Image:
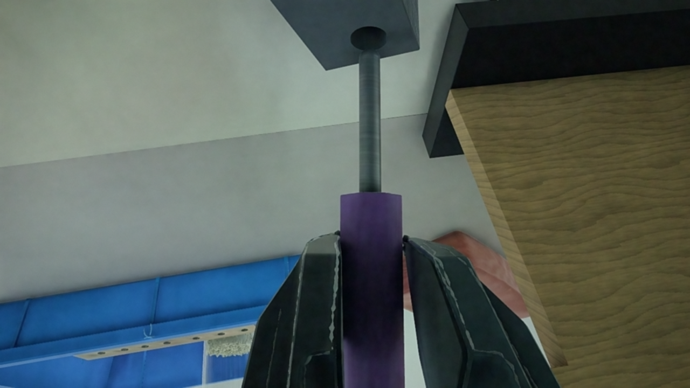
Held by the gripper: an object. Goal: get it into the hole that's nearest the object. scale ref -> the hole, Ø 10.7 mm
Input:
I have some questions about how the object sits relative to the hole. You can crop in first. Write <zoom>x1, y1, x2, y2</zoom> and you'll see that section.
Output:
<zoom>280, 10, 450, 180</zoom>
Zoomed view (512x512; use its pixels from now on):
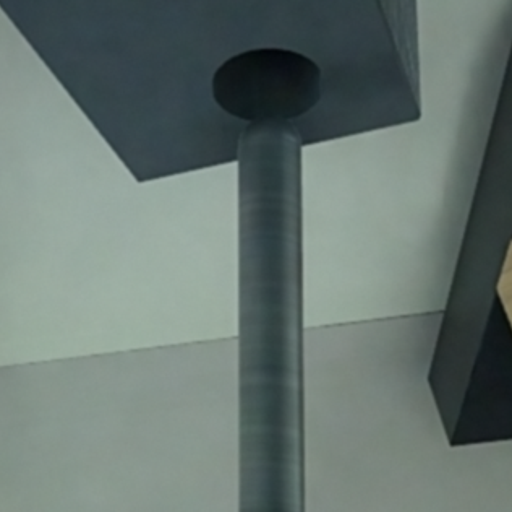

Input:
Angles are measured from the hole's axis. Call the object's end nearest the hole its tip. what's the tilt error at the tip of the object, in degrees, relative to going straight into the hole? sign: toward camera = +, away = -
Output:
+8°

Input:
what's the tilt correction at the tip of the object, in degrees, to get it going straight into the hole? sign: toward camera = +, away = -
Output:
-8°
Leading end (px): (269, 118)
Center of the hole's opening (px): (267, 86)
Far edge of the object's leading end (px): (269, 131)
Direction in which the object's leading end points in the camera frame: [0.00, -0.99, 0.14]
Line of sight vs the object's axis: 62°
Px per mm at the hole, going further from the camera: 6.9
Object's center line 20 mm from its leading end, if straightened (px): (269, 311)
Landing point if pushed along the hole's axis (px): (269, 89)
